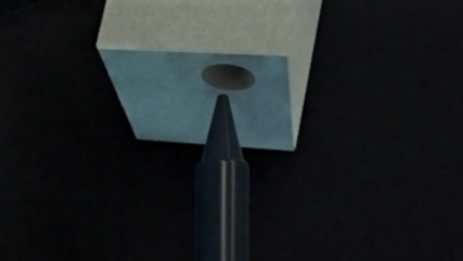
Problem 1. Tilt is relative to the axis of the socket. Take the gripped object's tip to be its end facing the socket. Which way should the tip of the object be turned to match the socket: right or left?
Right
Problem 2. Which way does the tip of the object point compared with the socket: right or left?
Left
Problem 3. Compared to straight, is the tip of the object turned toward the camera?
Yes
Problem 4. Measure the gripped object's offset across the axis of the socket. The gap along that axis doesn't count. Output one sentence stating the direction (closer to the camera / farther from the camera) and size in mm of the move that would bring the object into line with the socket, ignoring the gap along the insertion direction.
Move it 6 mm farther from the camera.
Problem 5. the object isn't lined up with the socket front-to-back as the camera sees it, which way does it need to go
back, away from the camera
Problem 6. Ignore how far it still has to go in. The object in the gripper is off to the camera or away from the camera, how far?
To the camera, 6 mm.
